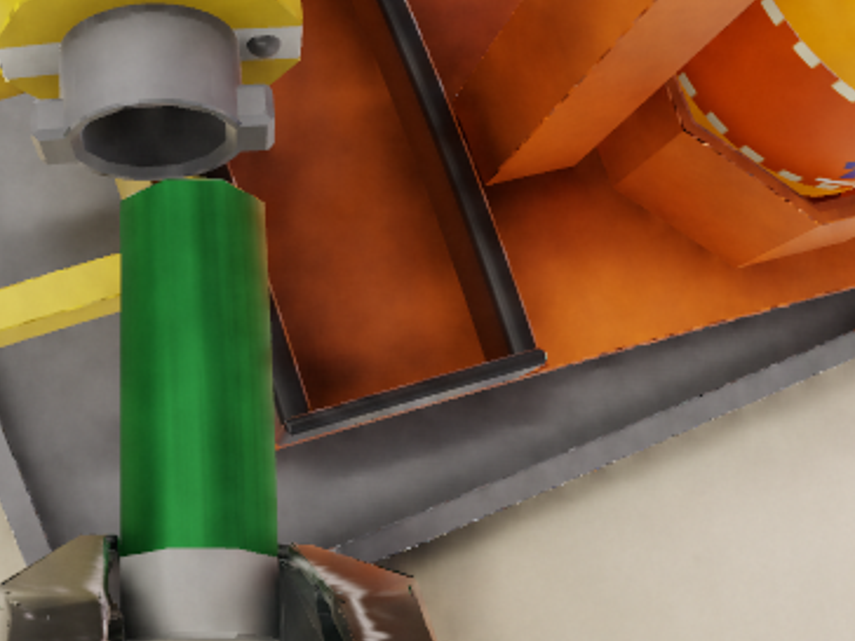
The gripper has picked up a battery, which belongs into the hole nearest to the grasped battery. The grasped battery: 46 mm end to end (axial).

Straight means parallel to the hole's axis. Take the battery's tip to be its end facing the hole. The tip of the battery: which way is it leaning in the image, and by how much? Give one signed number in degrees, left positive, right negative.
-2°
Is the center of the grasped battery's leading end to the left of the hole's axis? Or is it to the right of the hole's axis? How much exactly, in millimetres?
right, 3.4 mm
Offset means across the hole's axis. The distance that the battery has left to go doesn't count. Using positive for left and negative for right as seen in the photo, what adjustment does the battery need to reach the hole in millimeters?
+3.4 mm
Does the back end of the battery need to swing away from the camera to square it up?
Yes
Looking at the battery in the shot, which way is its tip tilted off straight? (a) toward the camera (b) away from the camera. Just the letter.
b
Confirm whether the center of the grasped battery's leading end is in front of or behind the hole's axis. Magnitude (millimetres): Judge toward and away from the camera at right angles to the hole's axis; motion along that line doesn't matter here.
in front, 6.6 mm
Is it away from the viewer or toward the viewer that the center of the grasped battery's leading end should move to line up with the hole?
away
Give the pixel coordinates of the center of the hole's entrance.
(153, 144)
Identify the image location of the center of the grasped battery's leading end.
(190, 208)
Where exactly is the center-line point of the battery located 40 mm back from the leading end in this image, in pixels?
(198, 607)
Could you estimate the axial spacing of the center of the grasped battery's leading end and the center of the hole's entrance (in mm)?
10.7 mm
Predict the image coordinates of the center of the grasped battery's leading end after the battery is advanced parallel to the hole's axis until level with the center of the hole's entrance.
(184, 114)
